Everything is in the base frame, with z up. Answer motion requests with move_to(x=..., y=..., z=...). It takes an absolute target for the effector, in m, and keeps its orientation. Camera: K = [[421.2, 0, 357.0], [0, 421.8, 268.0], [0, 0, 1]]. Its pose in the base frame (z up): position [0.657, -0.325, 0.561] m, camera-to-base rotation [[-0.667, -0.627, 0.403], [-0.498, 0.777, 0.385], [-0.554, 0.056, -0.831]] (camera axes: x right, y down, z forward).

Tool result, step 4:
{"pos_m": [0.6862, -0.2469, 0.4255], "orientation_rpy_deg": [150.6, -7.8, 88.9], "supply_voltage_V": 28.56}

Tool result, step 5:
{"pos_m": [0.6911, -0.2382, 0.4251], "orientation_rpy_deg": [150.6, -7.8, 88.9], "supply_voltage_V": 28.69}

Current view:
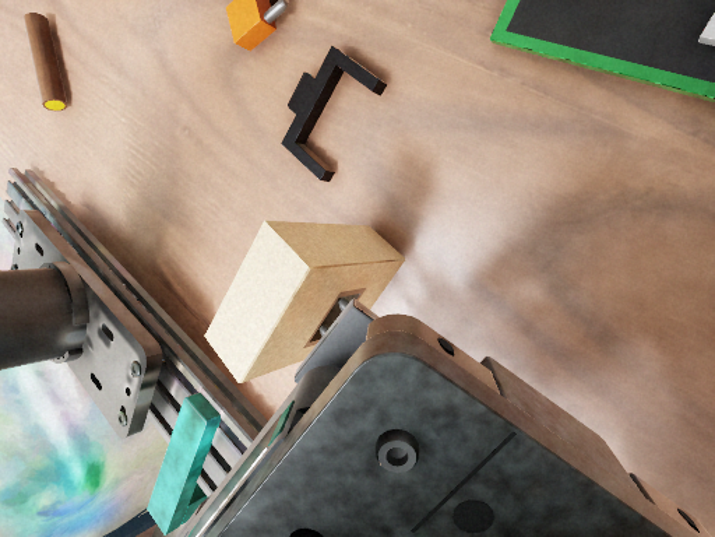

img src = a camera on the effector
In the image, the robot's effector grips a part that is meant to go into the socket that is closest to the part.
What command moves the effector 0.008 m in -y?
move_to(x=0.6911, y=-0.2462, z=0.4251)
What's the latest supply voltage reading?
28.69 V
